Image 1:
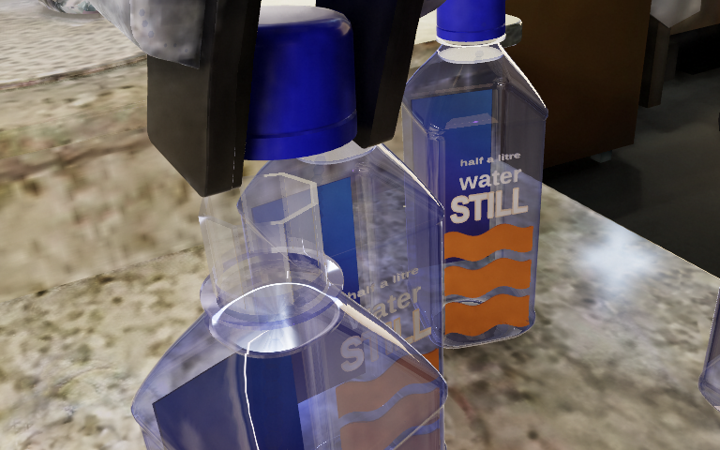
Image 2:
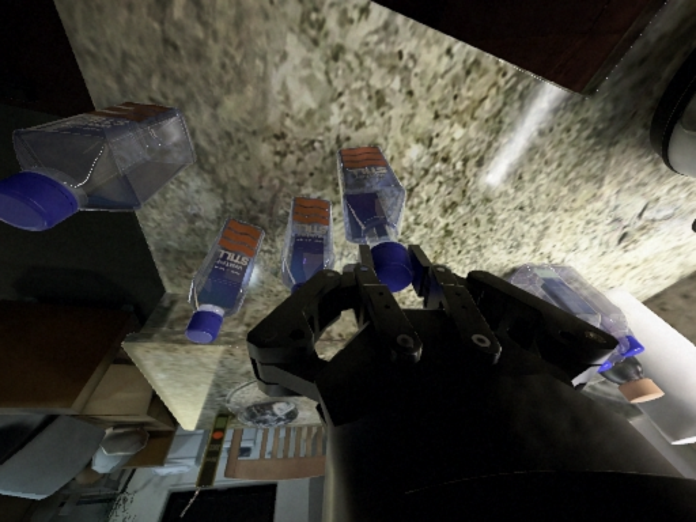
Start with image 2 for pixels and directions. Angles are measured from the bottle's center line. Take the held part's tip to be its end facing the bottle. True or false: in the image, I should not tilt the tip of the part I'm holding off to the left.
False
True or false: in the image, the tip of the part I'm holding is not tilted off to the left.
True
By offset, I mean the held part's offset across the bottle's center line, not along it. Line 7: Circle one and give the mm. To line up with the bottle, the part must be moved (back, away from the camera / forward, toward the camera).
Back, away from the camera, 6.7 mm
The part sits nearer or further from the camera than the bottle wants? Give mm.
Nearer, 6.7 mm.
